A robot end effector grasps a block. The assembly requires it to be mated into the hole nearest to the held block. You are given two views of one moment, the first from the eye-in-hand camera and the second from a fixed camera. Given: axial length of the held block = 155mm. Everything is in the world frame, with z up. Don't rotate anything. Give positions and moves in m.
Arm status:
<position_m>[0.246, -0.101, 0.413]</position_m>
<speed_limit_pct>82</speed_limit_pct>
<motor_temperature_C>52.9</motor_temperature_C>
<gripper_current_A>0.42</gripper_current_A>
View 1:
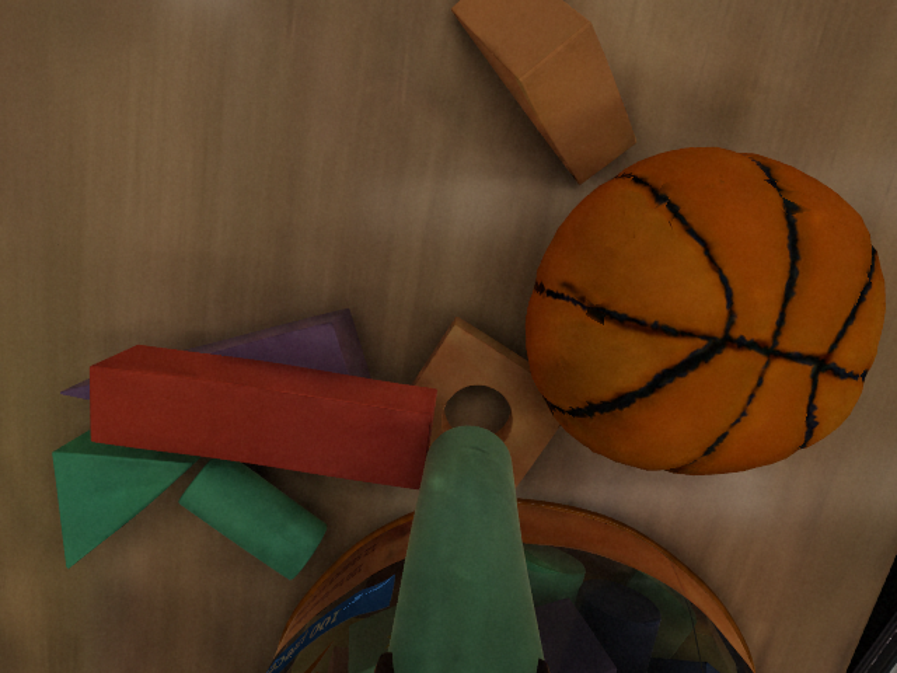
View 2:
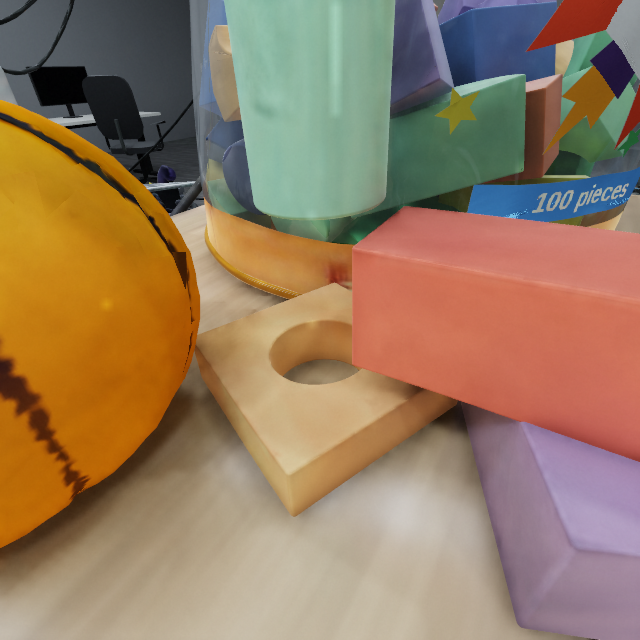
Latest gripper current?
0.42 A
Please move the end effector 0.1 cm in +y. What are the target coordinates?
[0.246, -0.100, 0.413]
